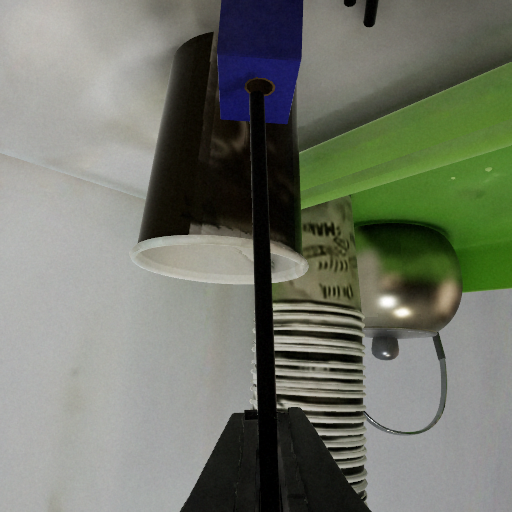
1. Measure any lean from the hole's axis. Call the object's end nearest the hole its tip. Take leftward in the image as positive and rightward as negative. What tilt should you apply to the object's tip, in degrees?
-4°

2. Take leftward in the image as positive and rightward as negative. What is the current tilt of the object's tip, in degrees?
4°

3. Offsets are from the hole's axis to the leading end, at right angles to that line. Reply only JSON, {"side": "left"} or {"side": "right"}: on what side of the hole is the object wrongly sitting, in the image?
{"side": "left"}

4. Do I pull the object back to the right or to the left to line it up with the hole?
right

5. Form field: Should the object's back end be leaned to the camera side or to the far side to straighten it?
The back end should be leaned 5° to the far side.

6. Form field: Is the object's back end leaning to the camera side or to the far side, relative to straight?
The back end leans 5° to the camera side.

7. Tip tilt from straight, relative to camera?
5° away from the camera.

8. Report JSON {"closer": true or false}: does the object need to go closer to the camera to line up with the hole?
{"closer": false}

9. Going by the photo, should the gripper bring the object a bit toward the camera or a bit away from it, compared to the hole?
A bit away from the camera, 5.9 mm.

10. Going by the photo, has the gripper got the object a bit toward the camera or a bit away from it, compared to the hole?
A bit toward the camera, 5.9 mm.
